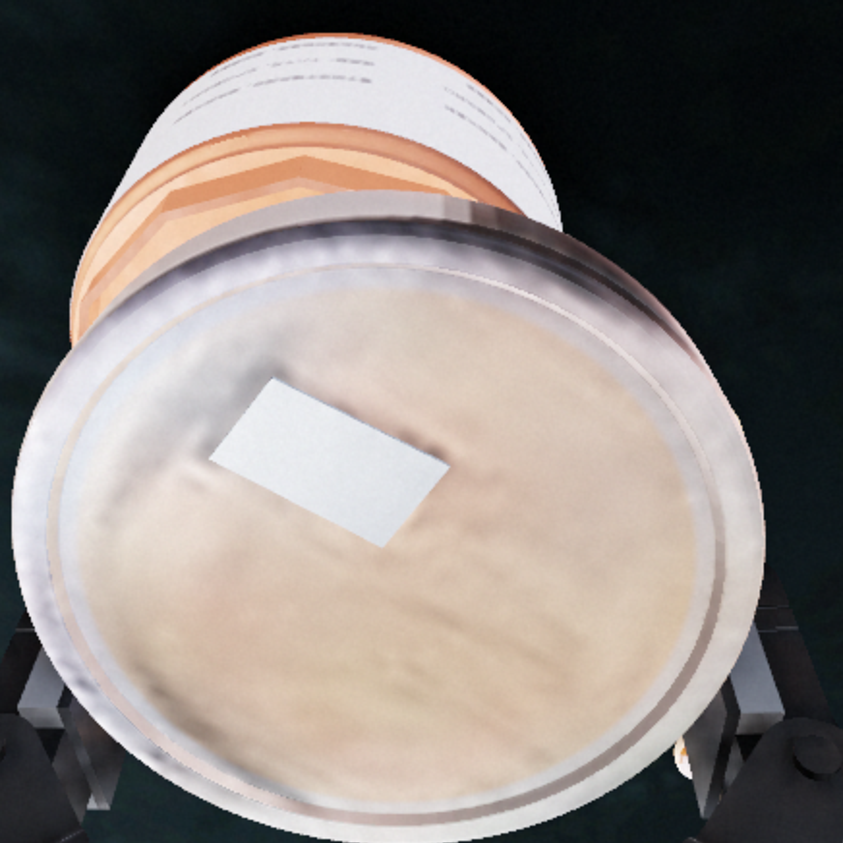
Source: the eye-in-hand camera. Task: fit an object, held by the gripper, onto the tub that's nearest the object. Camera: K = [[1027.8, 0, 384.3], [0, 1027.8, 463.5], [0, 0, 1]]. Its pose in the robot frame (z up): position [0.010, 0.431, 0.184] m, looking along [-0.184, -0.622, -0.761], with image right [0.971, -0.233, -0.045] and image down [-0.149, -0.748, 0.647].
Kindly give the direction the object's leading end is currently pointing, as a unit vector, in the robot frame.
[-0.04, -0.19, -0.98]

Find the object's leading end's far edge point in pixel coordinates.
[350, 786]

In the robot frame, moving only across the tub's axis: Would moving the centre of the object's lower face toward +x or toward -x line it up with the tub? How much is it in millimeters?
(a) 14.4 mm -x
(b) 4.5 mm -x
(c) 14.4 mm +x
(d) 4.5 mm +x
a

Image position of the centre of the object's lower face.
[386, 538]

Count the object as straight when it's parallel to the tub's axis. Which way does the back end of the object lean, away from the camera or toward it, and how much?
Toward the camera, 11 degrees.

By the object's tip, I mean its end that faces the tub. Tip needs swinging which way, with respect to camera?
Toward the camera.

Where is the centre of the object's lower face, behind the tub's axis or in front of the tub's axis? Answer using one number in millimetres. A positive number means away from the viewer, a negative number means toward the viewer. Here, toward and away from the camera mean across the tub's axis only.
-11.4

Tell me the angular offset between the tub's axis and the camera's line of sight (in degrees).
38

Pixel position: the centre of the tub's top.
[318, 411]

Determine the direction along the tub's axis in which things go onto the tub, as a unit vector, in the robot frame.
[0.00, 0.00, -1.00]

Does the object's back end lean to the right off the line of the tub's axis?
No

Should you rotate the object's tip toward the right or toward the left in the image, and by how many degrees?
Toward the left, 2°

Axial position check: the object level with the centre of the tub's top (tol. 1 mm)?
No

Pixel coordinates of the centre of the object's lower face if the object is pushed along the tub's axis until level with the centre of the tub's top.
[397, 360]

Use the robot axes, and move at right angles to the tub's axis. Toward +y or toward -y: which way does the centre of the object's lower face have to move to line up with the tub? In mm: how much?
6.9 mm -y

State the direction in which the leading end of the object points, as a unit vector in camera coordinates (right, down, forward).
[0.05, -0.48, 0.87]

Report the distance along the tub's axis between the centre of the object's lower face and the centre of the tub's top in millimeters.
38.4 mm
